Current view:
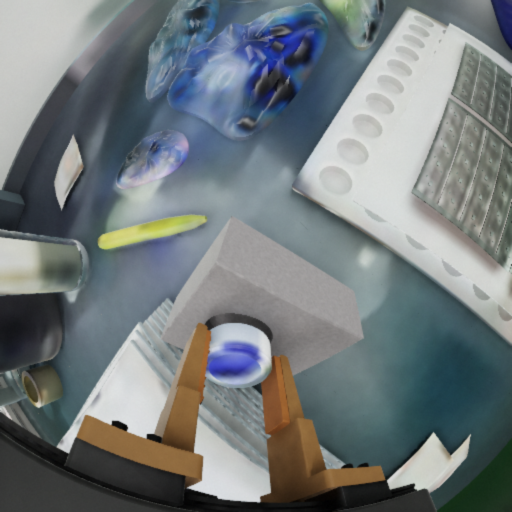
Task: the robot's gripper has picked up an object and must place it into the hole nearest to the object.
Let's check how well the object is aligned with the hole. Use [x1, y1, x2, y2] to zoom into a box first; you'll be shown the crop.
[200, 280, 310, 390]
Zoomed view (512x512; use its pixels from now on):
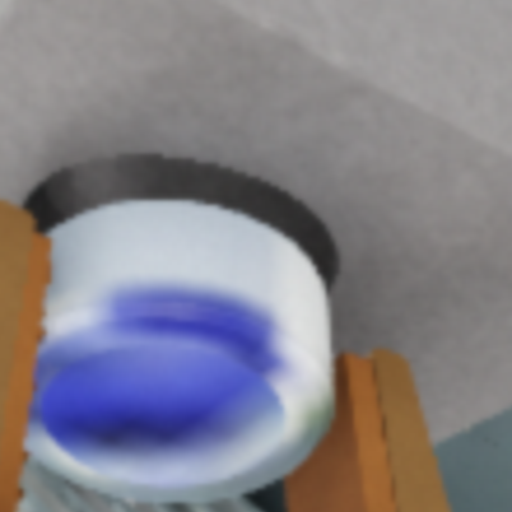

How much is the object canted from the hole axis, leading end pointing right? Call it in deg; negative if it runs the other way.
-5

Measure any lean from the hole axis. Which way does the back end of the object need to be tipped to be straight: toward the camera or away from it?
The back end needs to be tipped away from the camera.

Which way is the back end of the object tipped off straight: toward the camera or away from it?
The back end is tipped toward the camera.

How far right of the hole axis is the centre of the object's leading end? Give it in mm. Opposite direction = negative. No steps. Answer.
0.2

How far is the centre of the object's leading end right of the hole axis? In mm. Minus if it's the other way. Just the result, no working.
0.2

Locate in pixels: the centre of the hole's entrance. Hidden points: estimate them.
(177, 253)

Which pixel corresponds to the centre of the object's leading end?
(169, 312)

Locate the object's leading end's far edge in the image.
(155, 404)

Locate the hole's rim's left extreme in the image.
(19, 223)

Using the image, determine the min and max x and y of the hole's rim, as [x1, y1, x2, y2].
[20, 154, 339, 332]

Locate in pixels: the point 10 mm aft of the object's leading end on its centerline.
(164, 391)

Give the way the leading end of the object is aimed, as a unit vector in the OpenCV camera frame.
[-0.01, -0.47, 0.88]

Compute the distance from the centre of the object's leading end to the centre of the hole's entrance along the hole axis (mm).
6.9

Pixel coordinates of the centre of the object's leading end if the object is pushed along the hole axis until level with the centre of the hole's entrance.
(179, 255)

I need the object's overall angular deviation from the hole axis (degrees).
13
